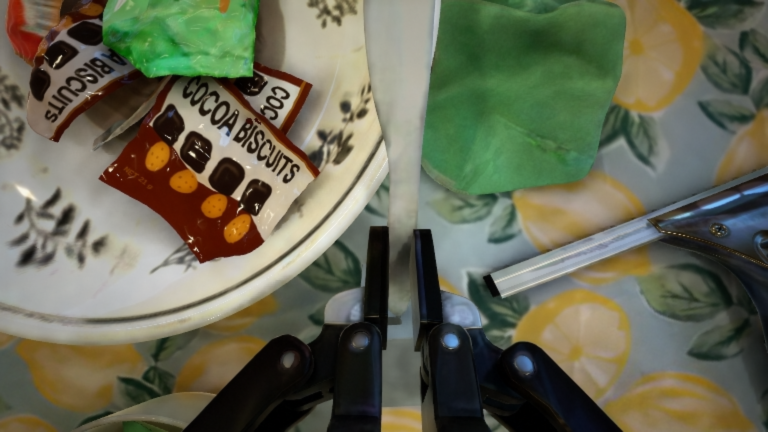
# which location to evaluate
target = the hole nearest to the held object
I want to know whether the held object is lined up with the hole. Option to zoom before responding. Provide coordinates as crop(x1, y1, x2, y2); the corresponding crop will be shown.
crop(350, 240, 460, 350)
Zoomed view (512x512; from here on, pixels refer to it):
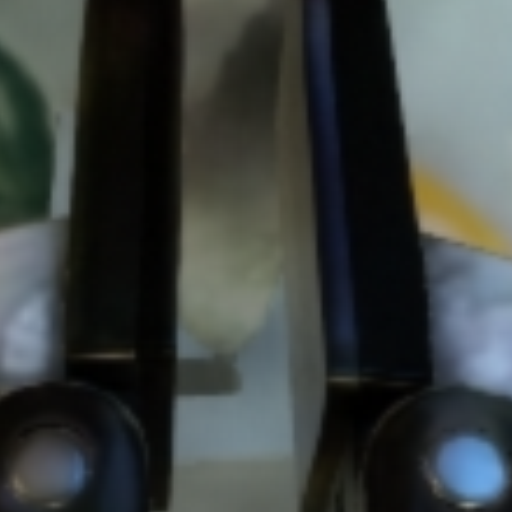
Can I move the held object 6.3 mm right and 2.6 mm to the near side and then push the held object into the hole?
No. That move goes the wrong way. Swing the held object's back end 3 deg left and 10 deg to the far side, pivoting on its leading end. Shift the held object 6.3 mm left and 2.6 mm to the near side. Then guide it straight in.
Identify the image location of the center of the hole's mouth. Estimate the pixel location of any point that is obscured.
(165, 378)
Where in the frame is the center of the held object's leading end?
(225, 349)
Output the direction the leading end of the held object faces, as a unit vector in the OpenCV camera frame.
[0.02, 0.74, 0.67]
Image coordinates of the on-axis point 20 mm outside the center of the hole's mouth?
(147, 230)
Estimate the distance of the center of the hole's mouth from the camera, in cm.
17.1 cm
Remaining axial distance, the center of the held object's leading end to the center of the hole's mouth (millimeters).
0.3 mm
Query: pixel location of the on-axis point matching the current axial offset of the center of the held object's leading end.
(164, 376)
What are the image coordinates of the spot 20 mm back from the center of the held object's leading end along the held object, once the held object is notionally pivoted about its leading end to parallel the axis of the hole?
(211, 202)
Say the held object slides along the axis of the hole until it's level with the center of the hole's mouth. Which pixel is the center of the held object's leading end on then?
(225, 351)
